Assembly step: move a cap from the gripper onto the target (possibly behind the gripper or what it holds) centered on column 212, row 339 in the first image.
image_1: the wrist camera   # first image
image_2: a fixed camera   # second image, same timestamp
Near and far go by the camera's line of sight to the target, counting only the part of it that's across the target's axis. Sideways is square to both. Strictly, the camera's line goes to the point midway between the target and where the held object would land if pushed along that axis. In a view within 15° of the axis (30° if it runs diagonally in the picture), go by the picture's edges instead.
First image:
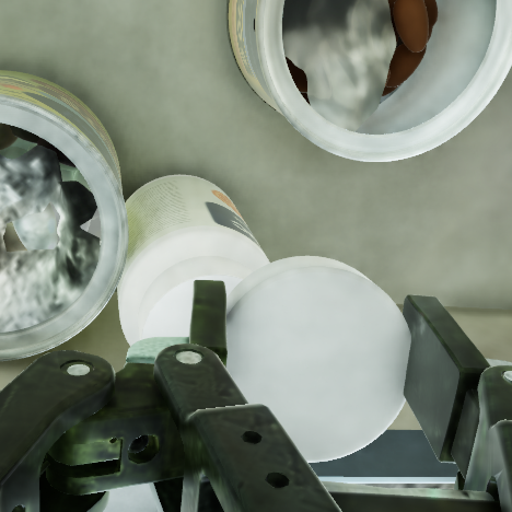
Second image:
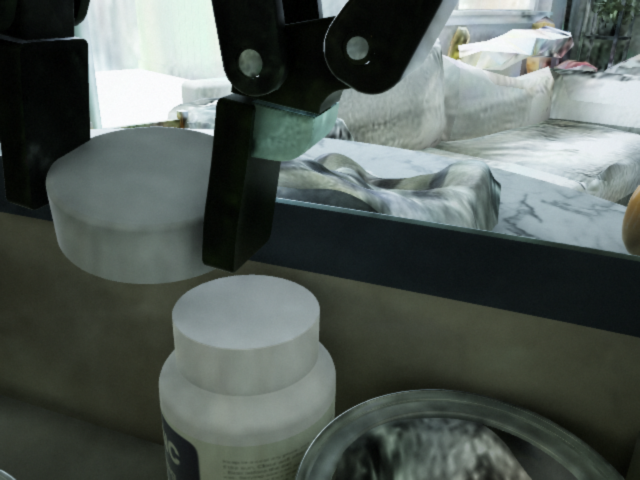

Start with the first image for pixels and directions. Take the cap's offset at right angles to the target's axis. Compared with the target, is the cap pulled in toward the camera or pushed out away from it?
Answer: Pulled in

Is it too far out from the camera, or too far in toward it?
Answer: Too far in toward the camera, 2.6 mm.

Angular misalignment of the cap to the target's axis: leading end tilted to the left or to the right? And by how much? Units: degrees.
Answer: right, 2°

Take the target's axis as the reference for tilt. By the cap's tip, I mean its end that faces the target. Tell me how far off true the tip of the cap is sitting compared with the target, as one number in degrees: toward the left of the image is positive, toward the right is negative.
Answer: -2°

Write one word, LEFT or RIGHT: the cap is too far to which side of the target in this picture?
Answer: RIGHT

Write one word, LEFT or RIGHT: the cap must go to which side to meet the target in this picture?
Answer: LEFT

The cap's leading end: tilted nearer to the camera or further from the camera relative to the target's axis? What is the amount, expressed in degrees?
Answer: further, 14°
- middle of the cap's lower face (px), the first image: (303, 347)
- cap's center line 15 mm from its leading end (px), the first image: (313, 366)
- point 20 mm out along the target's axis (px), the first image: (224, 375)
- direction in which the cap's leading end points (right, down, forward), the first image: [-0.04, -0.15, 0.99]
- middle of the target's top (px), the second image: (246, 307)
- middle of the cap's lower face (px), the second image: (158, 223)
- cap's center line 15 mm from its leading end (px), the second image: (154, 171)
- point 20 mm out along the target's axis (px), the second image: (244, 242)
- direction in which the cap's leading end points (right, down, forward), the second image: [-0.10, 0.80, 0.60]
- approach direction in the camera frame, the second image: [-0.02, 0.92, 0.40]
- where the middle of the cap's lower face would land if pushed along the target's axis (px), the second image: (167, 317)
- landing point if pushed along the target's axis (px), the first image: (277, 301)
